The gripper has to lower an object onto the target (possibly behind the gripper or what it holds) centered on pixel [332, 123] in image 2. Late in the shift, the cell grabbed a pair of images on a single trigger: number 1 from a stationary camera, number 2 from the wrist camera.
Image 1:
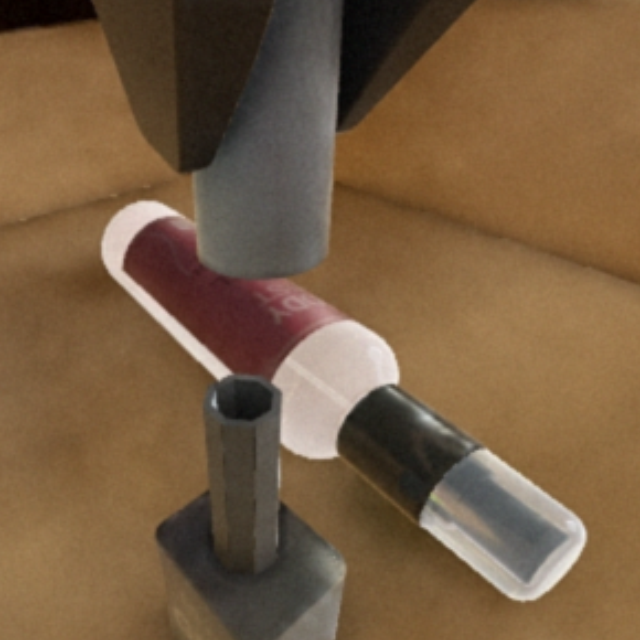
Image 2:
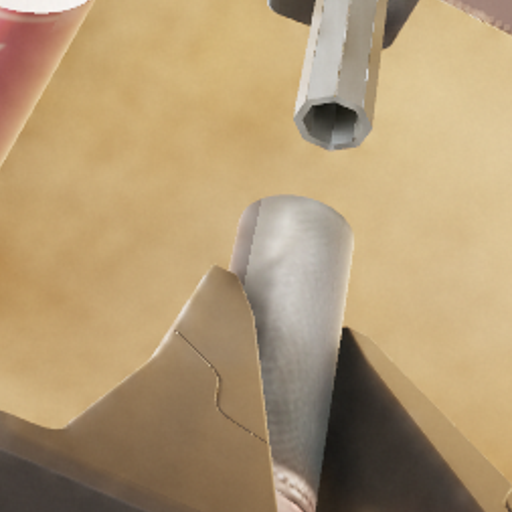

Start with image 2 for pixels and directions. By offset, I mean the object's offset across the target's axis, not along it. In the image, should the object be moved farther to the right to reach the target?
Yes
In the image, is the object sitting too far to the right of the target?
No
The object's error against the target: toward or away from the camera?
Toward
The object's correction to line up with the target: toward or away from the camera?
Away
